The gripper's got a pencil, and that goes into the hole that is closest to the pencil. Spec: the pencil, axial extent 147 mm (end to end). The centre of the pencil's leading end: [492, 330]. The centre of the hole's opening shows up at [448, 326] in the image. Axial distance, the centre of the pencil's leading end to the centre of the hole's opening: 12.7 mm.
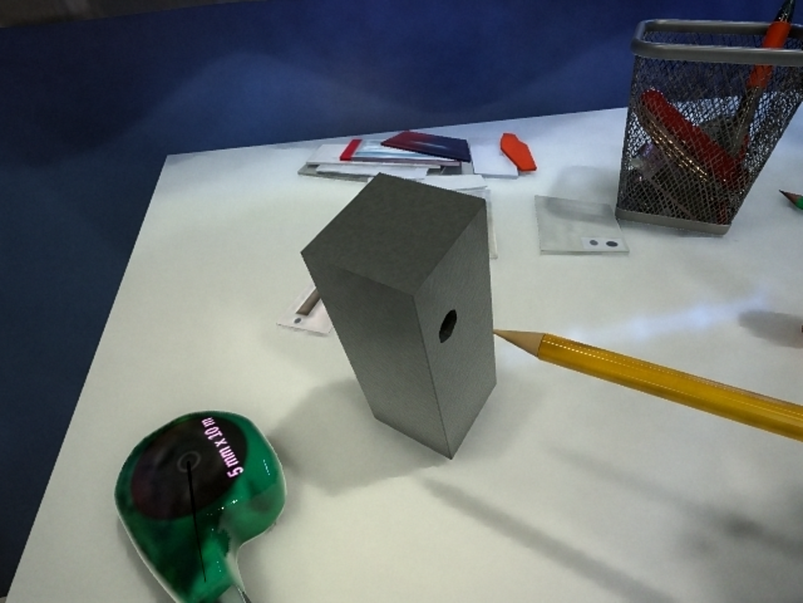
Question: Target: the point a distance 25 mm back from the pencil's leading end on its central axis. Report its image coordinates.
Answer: [585, 358]
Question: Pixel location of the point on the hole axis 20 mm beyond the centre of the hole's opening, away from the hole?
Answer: [512, 352]
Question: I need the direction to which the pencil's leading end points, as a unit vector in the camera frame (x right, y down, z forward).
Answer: [-0.85, -0.25, 0.46]
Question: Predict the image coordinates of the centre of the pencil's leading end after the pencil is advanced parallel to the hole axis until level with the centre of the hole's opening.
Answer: [452, 315]
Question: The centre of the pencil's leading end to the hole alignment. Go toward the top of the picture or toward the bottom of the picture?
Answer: down
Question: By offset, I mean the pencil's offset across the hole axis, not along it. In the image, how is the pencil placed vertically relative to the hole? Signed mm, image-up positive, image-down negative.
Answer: +3.4 mm
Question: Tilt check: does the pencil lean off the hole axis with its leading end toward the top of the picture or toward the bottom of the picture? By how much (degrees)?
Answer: 4.3° down
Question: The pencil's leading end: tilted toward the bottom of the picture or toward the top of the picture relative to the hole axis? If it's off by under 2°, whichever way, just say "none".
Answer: down
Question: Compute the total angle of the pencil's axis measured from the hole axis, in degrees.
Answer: 4.3
